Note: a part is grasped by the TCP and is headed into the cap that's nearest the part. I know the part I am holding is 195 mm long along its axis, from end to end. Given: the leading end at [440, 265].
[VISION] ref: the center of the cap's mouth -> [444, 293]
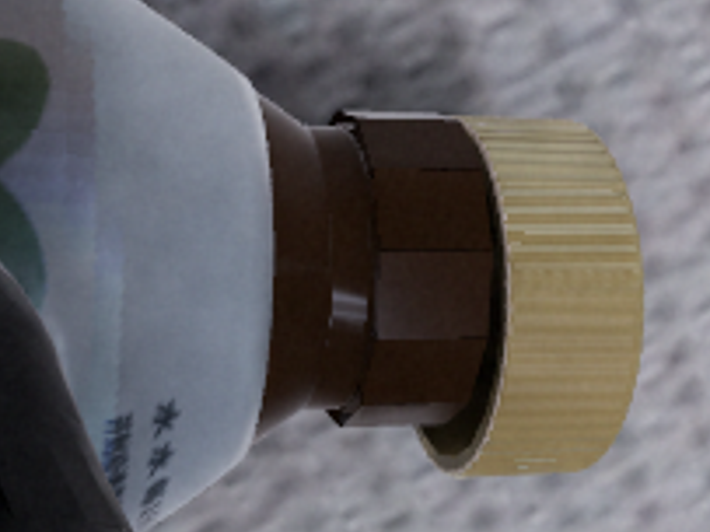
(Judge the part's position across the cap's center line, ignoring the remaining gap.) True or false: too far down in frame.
False
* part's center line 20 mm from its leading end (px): [254, 266]
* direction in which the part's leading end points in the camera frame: [0.95, 0.04, 0.30]
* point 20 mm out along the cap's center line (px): [261, 293]
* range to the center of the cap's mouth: 16.8 cm
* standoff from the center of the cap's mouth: 1.1 mm
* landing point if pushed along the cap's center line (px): [450, 265]
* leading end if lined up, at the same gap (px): [435, 293]
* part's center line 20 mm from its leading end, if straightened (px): [255, 265]
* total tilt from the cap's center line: 1°
